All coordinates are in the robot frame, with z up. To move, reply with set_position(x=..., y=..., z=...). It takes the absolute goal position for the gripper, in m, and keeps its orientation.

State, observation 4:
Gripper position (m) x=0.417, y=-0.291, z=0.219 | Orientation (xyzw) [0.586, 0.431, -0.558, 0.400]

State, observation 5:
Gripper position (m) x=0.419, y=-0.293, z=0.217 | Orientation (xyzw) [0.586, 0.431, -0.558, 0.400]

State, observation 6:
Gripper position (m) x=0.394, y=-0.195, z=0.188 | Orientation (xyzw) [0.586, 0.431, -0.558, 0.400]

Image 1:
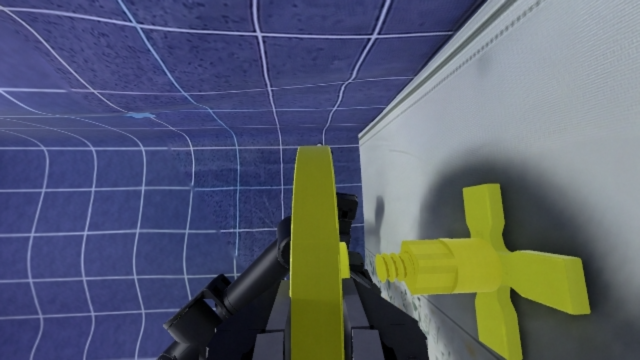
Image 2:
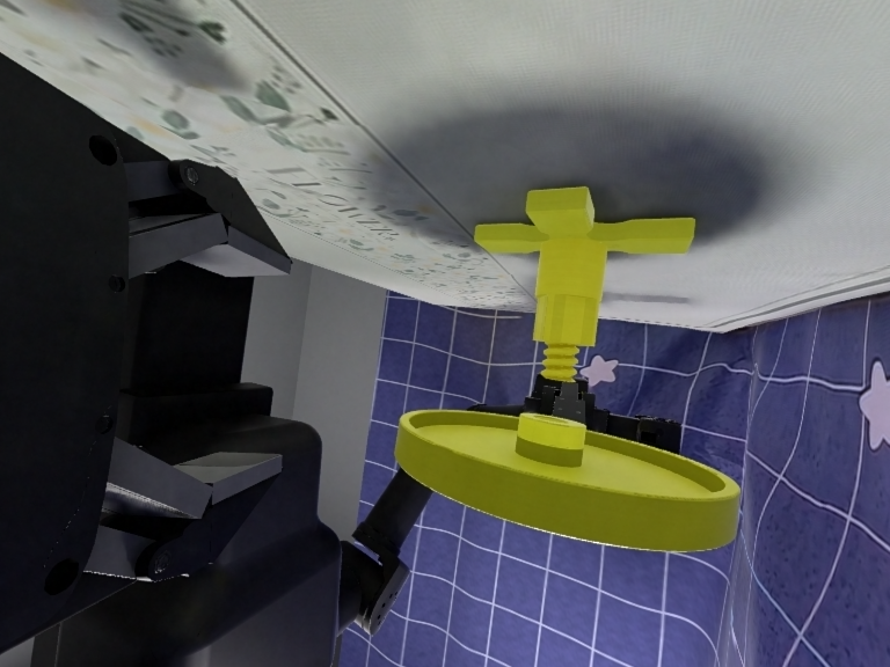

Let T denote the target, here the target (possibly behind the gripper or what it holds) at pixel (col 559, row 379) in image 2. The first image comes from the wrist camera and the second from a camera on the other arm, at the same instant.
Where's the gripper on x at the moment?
0.394
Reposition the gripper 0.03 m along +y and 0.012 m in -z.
set_position(x=0.394, y=-0.165, z=0.176)
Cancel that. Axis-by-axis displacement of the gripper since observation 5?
x=-0.025, y=0.098, z=-0.029
